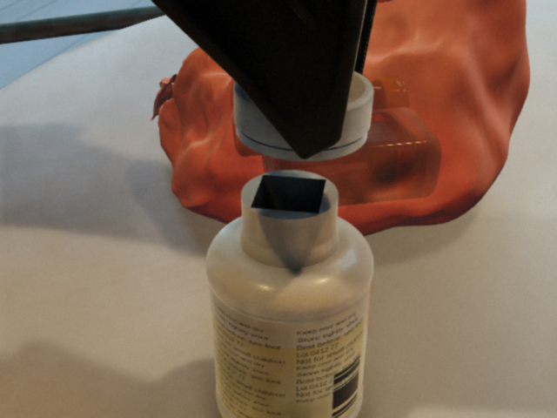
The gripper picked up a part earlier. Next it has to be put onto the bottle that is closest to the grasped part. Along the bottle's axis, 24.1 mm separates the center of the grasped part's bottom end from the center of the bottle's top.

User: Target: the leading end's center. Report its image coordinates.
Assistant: x=301, y=130

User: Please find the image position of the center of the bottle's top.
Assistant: x=289, y=193

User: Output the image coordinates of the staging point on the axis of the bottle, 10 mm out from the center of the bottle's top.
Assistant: x=289, y=165

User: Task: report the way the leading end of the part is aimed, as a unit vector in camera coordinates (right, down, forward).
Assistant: [-0.02, 0.85, 0.53]

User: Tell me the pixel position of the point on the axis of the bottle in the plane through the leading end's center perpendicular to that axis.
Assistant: x=289, y=123

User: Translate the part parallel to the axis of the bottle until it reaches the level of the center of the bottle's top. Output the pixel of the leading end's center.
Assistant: x=300, y=201

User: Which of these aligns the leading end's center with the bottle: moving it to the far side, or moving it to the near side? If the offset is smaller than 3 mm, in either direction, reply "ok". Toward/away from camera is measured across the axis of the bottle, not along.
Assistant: Far side

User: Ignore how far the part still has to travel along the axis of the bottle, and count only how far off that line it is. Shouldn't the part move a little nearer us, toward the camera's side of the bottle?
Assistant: No

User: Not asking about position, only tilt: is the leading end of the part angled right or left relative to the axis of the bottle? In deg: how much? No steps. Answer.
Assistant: 2 degrees left
